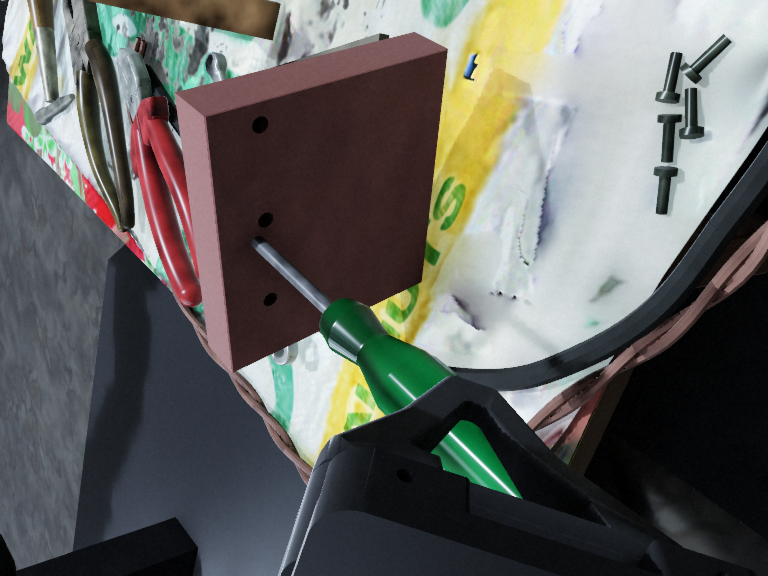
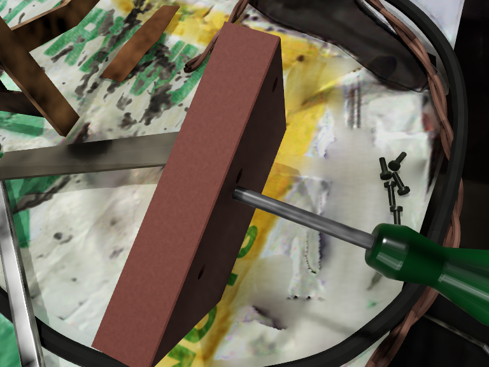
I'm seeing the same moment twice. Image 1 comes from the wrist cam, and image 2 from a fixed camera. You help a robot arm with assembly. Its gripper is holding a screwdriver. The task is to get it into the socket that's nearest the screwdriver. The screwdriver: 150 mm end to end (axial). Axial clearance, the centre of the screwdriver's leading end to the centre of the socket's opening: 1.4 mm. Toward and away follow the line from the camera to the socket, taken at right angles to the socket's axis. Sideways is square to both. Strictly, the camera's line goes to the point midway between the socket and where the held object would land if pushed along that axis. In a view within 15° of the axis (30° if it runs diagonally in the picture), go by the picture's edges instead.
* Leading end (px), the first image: (256, 241)
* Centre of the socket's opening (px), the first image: (265, 220)
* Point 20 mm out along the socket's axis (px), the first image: (296, 248)
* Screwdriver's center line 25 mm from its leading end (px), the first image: (295, 276)
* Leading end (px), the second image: (234, 191)
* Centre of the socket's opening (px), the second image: (239, 176)
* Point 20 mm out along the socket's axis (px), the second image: (290, 194)
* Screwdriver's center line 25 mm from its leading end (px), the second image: (301, 216)
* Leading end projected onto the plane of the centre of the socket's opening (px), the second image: (230, 190)
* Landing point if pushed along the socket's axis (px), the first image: (254, 239)

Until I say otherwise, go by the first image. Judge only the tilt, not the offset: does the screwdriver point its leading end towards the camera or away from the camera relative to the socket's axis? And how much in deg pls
1° away

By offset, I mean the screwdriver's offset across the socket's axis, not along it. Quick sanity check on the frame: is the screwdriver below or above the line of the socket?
Below
